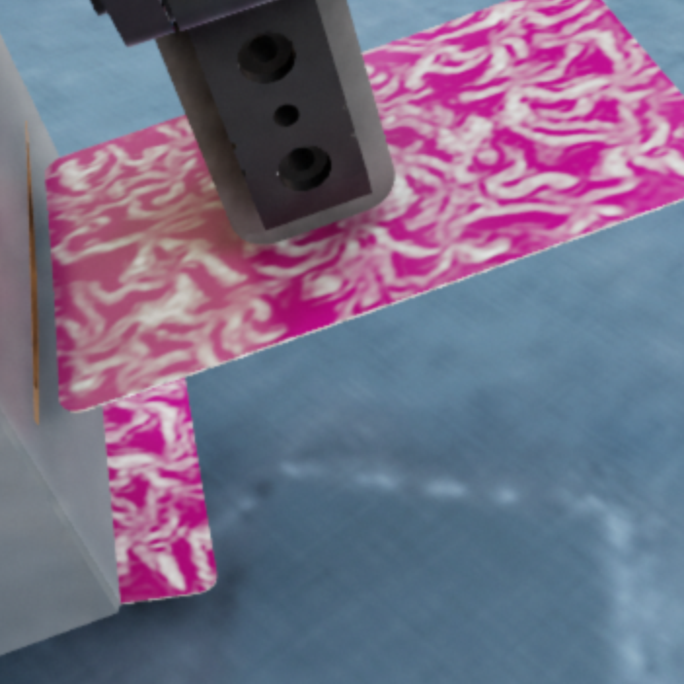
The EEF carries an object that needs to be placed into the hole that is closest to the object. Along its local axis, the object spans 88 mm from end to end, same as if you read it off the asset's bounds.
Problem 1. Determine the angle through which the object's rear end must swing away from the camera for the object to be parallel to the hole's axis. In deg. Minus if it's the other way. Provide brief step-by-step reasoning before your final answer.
If it were straight, the object would be seen about 79° from end-on
It's seen about 79° from end-on
Its rear end leans 79 - 79 = 0°
Answer: 0
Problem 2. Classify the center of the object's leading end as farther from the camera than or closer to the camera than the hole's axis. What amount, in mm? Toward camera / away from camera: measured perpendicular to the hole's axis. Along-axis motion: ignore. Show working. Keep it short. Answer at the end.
Leading end at (52, 276), hole at (32, 251)
Gap along the axis ≈ 2.6 mm
Pushed straight in, it lands at (33, 282)
Its miss has a component of 9.4 px closer to the camera
Scale that way ≈ 1.61 px/mm
Offset = 9.4 / 1.61 = 5.8 mm
Answer: closer, 5.8 mm
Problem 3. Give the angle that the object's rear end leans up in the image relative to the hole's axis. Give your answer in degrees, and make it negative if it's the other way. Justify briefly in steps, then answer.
Leading end at (52, 276)
50 mm back along its center line: (402, 152)
If it were straight, that would be at (404, 157)
The difference has a component of 4.7 px up in the image
At about 7.28 px/mm, that's 4.7 / 7.28 = 0.6 mm
Its rear end leans asin(0.6 / 50) = 1° that way, so its leading end points down in the image
Answer: 1
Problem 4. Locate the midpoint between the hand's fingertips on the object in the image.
(290, 135)
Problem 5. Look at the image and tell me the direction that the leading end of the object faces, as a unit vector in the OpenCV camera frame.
[-0.94, 0.34, -0.08]
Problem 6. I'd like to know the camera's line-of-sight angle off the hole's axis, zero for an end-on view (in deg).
78°
